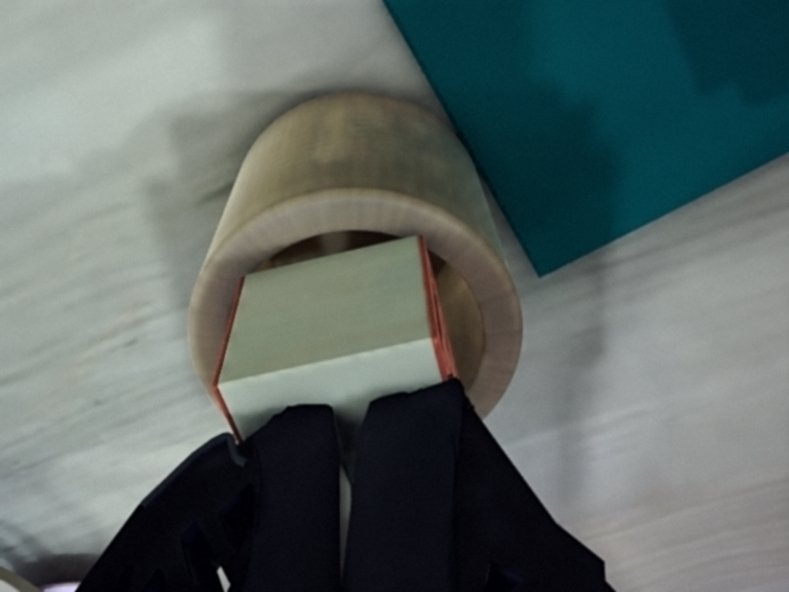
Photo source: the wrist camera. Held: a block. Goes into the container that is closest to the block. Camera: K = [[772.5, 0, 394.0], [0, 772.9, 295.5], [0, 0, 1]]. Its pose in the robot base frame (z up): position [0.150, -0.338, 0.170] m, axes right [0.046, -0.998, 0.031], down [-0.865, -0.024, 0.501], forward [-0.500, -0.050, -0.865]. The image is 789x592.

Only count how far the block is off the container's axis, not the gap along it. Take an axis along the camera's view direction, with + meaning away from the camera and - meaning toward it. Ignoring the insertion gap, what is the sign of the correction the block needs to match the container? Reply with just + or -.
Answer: +

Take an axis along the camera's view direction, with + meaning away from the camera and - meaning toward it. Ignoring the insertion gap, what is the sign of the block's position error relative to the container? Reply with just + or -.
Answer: -

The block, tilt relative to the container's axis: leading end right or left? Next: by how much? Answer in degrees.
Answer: 0 degrees

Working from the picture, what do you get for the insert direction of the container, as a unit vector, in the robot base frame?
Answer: [0.00, 0.00, -1.00]

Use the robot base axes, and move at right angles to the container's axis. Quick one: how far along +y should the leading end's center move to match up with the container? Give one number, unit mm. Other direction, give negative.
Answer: 0

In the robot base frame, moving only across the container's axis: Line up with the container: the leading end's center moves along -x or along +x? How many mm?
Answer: 5 mm -x

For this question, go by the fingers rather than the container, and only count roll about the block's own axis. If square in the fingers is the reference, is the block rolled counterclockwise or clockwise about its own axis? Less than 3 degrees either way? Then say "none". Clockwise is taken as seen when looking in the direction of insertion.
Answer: counterclockwise

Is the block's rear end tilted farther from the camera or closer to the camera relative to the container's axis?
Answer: farther

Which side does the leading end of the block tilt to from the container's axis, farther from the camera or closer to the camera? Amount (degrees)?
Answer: 2 degrees closer

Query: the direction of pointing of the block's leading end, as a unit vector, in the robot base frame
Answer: [0.03, 0.00, -1.00]

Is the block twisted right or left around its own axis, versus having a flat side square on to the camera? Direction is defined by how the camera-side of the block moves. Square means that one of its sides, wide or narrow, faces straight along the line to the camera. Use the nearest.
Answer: left

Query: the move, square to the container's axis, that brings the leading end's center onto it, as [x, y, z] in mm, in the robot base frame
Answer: [-4.9, -0.5, 0.0]
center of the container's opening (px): (356, 347)
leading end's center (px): (354, 326)
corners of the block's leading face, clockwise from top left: (241, 274), (422, 232), (457, 373), (295, 408)
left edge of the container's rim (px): (227, 344)
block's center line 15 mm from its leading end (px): (353, 381)
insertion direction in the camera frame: [-0.03, -0.50, 0.86]
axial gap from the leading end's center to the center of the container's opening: 1 mm
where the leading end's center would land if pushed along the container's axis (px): (354, 323)
